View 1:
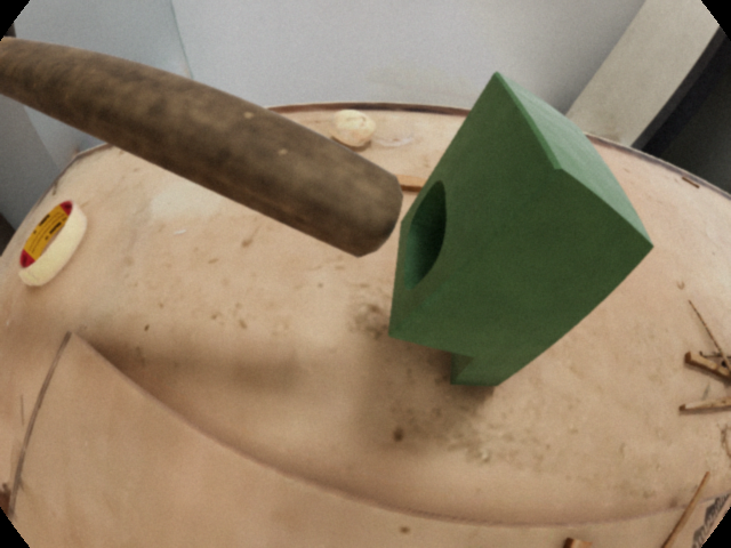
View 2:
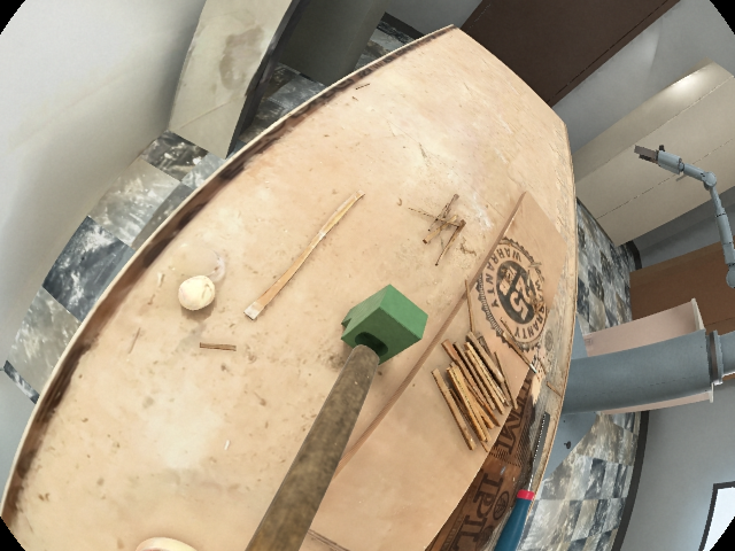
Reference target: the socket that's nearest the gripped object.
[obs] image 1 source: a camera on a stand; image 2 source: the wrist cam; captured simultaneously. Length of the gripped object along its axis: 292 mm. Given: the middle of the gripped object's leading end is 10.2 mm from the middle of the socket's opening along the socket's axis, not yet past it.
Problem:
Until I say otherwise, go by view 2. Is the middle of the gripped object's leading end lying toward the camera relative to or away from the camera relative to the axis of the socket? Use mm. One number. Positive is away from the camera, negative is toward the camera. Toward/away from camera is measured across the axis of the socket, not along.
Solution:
0.3

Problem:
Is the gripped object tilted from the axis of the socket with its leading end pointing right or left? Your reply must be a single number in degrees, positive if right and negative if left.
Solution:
0

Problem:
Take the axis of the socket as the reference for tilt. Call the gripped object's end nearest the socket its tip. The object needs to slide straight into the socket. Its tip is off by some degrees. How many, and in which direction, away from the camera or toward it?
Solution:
9 degrees, away from the camera.

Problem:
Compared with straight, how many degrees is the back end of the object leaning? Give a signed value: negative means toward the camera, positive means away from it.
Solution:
-9°
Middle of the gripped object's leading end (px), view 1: (387, 220)
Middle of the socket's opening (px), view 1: (423, 233)
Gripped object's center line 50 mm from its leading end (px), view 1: (215, 137)
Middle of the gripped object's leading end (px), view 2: (367, 353)
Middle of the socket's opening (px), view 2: (371, 344)
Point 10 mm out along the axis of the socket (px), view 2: (367, 353)
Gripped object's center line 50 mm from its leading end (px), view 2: (347, 395)
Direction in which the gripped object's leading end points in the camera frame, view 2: [0.28, -0.44, 0.86]
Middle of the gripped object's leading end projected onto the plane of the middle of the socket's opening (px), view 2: (370, 344)
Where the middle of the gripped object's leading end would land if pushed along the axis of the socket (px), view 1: (423, 233)

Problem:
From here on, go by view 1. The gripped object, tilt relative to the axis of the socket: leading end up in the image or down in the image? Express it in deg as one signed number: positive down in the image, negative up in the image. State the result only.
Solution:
8

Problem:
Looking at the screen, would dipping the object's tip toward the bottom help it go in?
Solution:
No
